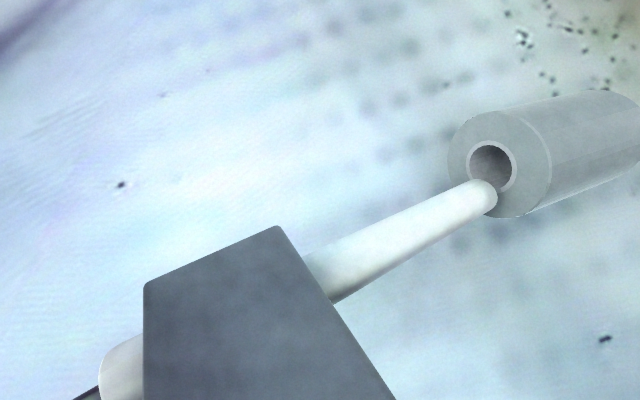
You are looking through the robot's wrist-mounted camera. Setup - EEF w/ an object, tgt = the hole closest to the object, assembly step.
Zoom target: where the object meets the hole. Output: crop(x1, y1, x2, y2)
crop(350, 100, 540, 290)
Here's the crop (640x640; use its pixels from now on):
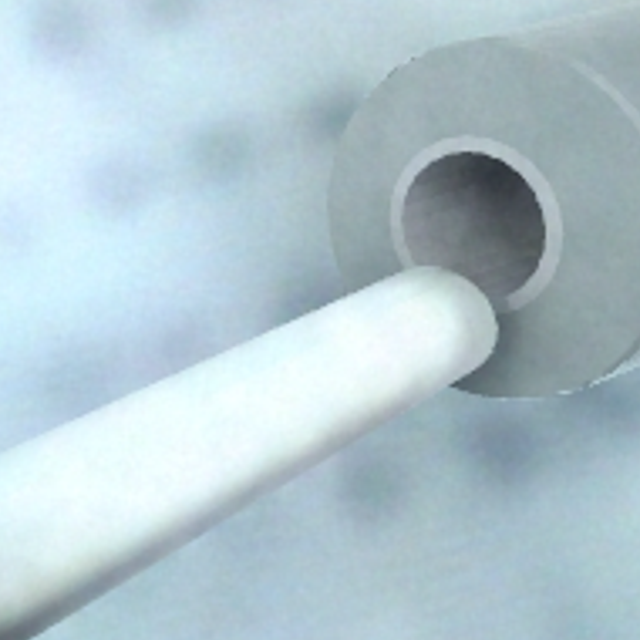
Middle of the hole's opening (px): (468, 227)
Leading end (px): (447, 314)
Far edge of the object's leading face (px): (402, 326)
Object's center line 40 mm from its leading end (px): (79, 512)
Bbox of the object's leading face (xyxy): [396, 261, 505, 366]
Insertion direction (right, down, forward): [0.92, -0.26, 0.30]
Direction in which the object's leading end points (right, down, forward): [0.87, -0.37, 0.33]
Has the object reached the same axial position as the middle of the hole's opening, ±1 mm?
No
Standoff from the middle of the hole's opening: 4.1 mm
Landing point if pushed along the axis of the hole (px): (482, 302)
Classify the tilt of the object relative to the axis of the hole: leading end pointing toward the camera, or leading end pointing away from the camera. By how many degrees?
Away, 1°
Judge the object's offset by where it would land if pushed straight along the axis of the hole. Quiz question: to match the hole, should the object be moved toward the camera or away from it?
Toward it
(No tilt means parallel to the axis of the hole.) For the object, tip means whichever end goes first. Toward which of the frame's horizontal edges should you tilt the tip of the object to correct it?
Toward the bottom edge
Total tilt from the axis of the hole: 7°
